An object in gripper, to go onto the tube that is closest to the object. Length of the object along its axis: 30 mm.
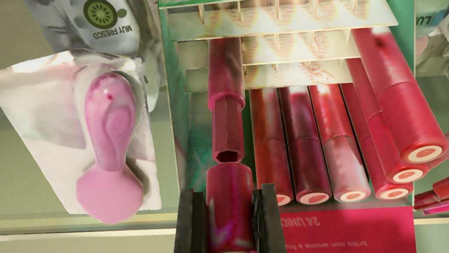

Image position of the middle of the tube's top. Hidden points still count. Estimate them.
[228, 157]
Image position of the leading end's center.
[229, 172]
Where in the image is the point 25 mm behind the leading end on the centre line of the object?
[231, 240]
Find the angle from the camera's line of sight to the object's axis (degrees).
63 degrees
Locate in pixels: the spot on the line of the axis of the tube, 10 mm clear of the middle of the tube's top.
[228, 180]
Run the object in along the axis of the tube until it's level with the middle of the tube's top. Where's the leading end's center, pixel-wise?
[228, 152]
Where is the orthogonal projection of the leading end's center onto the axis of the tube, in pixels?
[228, 176]
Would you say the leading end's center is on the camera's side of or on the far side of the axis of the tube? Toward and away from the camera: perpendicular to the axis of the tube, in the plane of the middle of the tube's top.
Camera's side
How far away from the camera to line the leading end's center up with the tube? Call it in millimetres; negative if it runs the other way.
3.4
